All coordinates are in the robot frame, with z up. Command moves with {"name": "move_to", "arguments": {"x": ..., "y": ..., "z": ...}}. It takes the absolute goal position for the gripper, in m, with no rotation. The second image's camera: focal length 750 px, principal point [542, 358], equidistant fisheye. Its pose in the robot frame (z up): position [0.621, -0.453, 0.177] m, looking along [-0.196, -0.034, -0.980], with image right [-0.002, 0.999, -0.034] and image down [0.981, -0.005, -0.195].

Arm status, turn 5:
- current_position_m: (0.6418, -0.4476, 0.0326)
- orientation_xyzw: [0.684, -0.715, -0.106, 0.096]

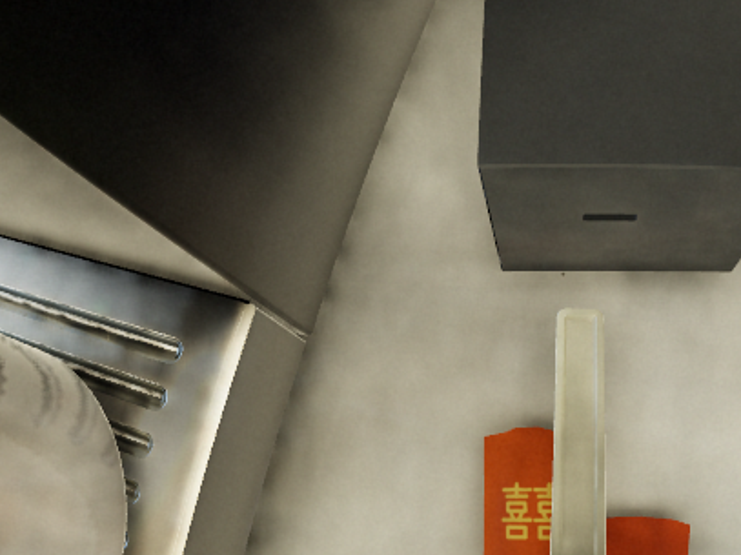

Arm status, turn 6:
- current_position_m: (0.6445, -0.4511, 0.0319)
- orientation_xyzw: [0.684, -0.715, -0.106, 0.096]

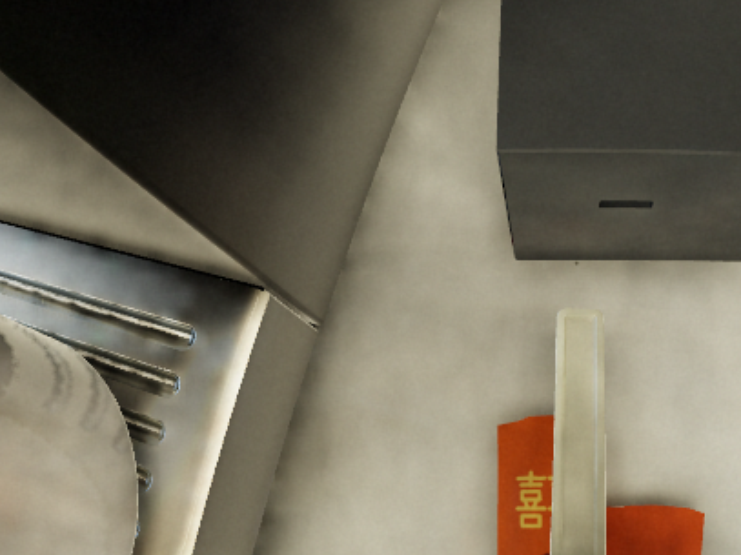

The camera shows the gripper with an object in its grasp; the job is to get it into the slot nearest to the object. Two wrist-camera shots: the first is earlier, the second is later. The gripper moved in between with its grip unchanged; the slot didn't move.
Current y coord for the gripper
-0.4511 m

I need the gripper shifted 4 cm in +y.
{"name": "move_to", "arguments": {"x": 0.6445, "y": -0.4111, "z": 0.0319}}

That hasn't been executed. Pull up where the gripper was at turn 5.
(0.6418, -0.4476, 0.0326)
